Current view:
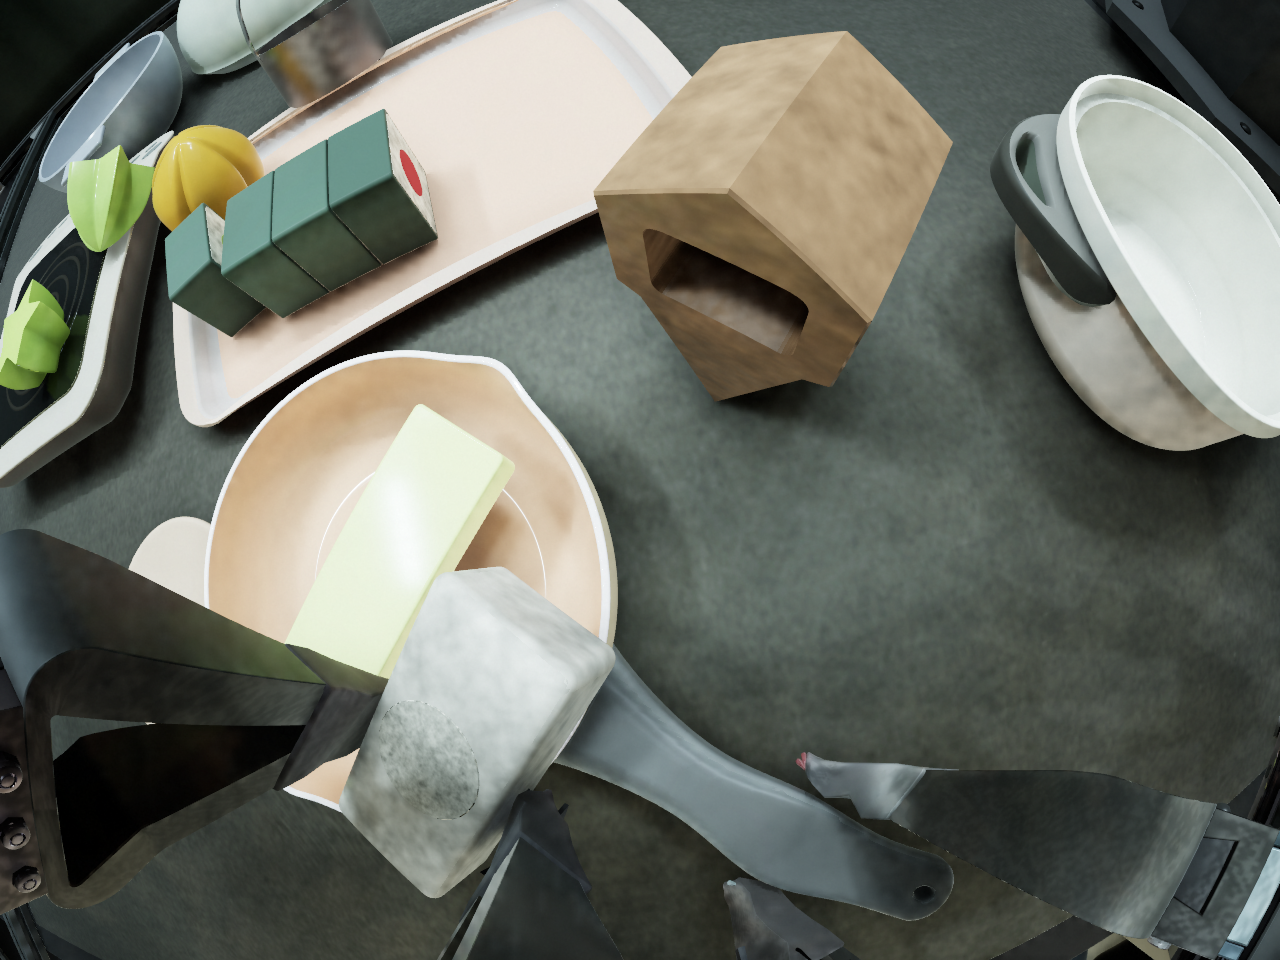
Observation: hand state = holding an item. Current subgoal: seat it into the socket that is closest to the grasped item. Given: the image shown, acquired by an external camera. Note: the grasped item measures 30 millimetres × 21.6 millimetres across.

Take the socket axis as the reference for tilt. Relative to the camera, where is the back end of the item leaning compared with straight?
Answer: Away from the camera

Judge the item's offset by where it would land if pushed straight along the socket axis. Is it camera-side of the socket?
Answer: No.

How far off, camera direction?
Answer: 4.5 mm too far from the camera.

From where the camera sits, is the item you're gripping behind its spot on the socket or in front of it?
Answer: Behind
